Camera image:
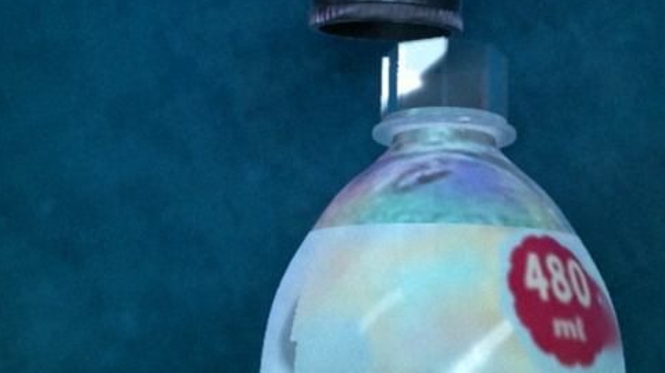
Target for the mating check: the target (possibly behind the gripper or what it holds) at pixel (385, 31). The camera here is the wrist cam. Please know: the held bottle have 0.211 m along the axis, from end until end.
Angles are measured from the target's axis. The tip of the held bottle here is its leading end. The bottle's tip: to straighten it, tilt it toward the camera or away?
Toward, by 12°.

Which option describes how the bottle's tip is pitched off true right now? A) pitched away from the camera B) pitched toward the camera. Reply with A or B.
A

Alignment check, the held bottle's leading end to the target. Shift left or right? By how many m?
Left, 0.012 m

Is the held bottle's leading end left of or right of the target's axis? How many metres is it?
Right, 0.012 m

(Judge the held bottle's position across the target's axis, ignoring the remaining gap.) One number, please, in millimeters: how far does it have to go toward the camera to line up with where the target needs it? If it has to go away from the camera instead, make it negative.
+5 mm

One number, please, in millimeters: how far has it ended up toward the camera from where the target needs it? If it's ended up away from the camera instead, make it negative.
-5 mm
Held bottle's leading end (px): (444, 58)
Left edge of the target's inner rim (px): (317, 29)
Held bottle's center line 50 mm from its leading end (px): (441, 302)
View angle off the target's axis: 82°
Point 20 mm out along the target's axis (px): (382, 129)
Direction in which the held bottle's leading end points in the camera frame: [0.02, -0.97, 0.24]
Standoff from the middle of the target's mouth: 0.005 m
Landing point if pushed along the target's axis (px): (445, 36)
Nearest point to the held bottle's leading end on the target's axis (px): (384, 53)
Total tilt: 12°
